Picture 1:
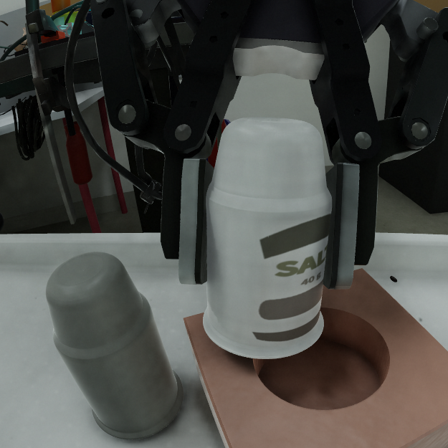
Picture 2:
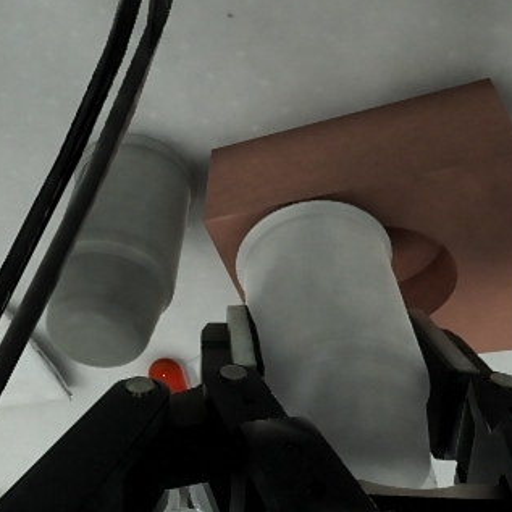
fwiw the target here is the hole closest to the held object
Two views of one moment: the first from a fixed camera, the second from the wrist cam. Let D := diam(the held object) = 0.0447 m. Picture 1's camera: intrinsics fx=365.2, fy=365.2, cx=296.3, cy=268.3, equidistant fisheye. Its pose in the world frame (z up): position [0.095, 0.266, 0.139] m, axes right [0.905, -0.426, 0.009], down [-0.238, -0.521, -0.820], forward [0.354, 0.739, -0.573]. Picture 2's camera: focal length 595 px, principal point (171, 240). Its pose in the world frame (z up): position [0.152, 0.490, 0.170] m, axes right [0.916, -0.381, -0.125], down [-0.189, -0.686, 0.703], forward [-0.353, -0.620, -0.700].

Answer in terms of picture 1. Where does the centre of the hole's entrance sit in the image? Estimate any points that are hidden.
(321, 352)
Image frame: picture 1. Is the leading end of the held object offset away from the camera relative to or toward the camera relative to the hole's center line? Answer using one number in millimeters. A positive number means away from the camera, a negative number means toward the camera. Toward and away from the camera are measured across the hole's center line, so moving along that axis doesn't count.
12
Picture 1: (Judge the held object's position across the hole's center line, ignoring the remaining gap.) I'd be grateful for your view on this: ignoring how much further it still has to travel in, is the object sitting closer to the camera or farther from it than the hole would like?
farther
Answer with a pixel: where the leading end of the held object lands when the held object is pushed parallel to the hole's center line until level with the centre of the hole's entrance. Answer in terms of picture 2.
(311, 250)
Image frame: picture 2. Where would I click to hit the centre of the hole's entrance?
(372, 283)
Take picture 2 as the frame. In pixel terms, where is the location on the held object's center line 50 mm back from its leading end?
(340, 398)
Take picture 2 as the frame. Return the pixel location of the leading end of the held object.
(311, 259)
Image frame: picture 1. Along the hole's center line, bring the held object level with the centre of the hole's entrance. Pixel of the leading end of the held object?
(263, 329)
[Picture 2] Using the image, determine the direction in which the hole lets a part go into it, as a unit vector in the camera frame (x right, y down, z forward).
[0.12, -0.70, 0.70]
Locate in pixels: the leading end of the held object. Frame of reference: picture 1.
(263, 322)
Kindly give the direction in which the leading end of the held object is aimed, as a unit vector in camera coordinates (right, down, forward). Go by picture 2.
[0.05, -0.62, 0.79]
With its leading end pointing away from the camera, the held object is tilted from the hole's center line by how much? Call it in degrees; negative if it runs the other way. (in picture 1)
-7.1
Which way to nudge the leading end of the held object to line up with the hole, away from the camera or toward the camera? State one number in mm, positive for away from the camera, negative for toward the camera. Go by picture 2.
17
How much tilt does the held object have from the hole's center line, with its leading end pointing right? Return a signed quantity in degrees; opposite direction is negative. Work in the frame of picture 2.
-5.8
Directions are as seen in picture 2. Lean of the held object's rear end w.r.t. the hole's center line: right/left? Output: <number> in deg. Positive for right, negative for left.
5.8
